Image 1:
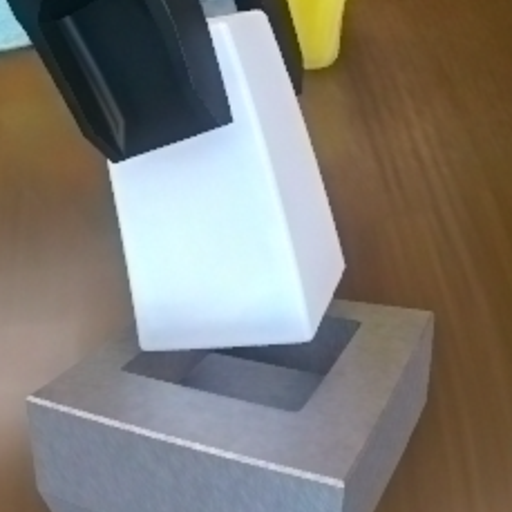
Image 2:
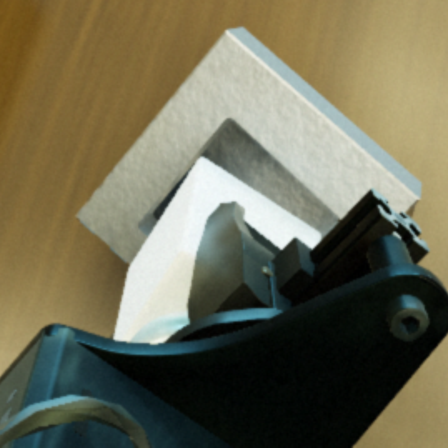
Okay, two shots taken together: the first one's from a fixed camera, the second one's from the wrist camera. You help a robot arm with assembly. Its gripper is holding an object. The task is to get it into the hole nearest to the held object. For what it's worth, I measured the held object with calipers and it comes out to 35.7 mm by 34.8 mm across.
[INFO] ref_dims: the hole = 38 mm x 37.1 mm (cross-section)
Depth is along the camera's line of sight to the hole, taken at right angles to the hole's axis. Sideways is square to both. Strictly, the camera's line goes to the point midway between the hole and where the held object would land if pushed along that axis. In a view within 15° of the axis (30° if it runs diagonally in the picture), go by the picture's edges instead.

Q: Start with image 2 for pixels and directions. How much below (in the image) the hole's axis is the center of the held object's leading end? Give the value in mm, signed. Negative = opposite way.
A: 6.2
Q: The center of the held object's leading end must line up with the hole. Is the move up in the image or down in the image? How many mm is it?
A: 6.2 mm up
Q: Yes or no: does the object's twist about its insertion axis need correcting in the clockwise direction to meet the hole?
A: Yes
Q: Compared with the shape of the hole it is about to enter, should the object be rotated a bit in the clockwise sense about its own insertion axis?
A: Yes
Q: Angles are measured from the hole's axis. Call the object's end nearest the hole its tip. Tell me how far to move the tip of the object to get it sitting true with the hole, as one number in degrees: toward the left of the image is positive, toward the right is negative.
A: -9.1°
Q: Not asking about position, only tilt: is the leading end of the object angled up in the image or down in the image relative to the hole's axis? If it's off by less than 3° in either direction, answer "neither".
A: Up
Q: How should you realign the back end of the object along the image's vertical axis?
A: Tilt it up
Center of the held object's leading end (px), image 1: (249, 310)
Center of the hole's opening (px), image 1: (247, 346)
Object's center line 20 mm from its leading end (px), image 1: (227, 214)
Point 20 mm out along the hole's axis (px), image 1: (243, 247)
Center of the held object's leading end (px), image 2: (223, 252)
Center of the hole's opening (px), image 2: (236, 223)
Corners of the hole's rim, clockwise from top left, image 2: (228, 115), (345, 218), (244, 326), (133, 228)
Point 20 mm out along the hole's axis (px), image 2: (219, 243)
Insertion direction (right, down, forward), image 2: [0.23, -0.21, 0.95]
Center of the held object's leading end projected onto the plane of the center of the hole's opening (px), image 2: (227, 247)
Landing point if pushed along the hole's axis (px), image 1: (249, 331)
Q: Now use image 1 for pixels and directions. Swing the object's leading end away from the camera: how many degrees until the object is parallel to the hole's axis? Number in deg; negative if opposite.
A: 2.9
